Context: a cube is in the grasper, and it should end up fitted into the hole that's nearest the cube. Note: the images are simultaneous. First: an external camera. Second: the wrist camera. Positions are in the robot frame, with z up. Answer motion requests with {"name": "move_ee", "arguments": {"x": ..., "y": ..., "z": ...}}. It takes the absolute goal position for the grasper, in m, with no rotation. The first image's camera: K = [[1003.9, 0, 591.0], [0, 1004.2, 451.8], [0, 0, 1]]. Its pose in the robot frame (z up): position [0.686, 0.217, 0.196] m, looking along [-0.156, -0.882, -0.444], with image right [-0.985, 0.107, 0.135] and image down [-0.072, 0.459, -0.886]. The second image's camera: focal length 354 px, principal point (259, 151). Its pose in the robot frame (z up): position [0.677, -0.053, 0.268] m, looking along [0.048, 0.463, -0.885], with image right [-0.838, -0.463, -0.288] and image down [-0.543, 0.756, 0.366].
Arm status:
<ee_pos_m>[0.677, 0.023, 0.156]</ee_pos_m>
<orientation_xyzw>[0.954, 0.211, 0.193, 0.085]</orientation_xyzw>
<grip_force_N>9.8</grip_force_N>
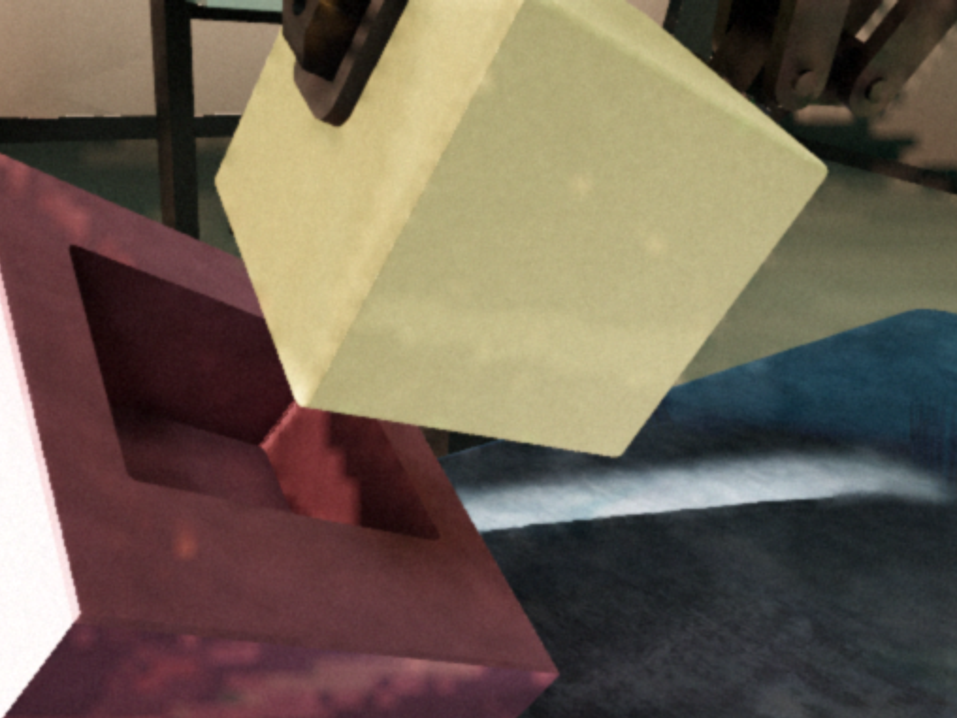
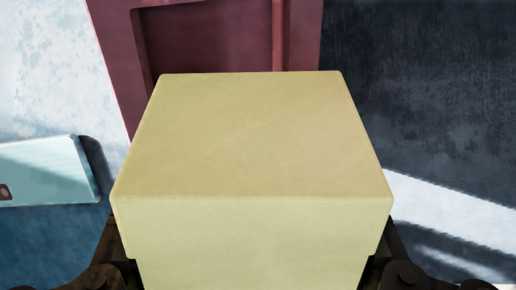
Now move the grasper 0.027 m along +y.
{"name": "move_ee", "arguments": {"x": 0.677, "y": 0.050, "z": 0.156}}

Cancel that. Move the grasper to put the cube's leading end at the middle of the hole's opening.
{"name": "move_ee", "arguments": {"x": 0.710, "y": 0.013, "z": 0.132}}
